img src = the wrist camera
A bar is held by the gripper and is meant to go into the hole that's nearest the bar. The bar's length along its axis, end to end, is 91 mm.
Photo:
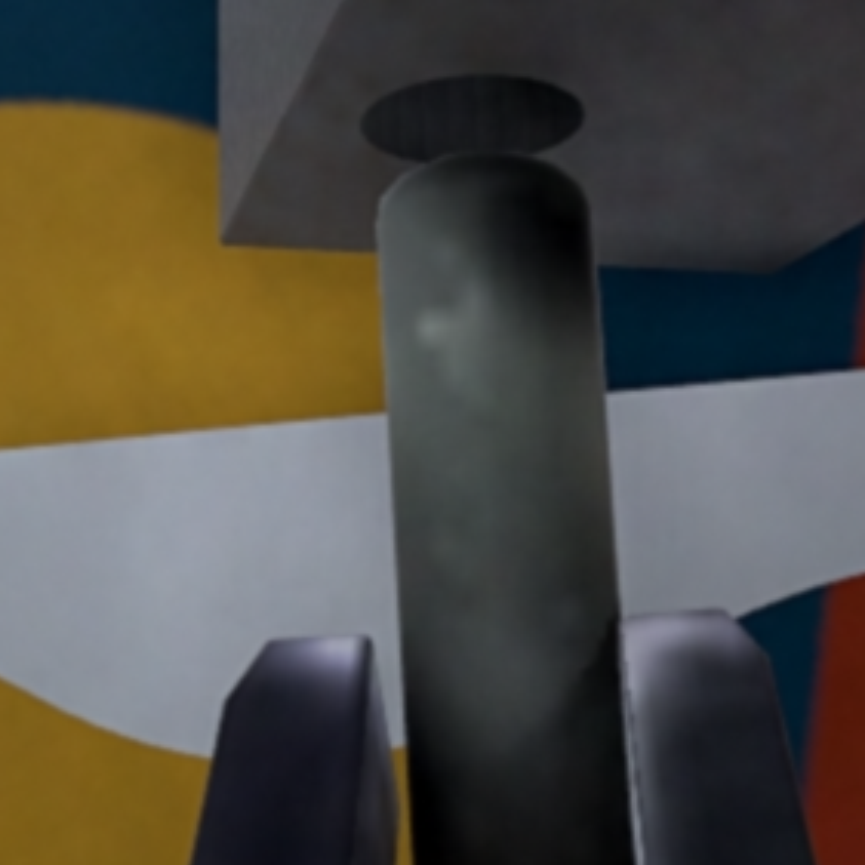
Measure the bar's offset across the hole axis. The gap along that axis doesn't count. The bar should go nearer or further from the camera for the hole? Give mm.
Further, 1.8 mm.
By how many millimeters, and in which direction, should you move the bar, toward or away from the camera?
1.8 mm away from the camera
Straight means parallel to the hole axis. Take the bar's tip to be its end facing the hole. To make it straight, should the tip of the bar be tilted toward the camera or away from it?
The tip should be tilted 11° away from the camera.
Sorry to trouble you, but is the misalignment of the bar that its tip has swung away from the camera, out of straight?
No
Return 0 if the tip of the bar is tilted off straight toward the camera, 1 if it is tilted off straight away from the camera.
0
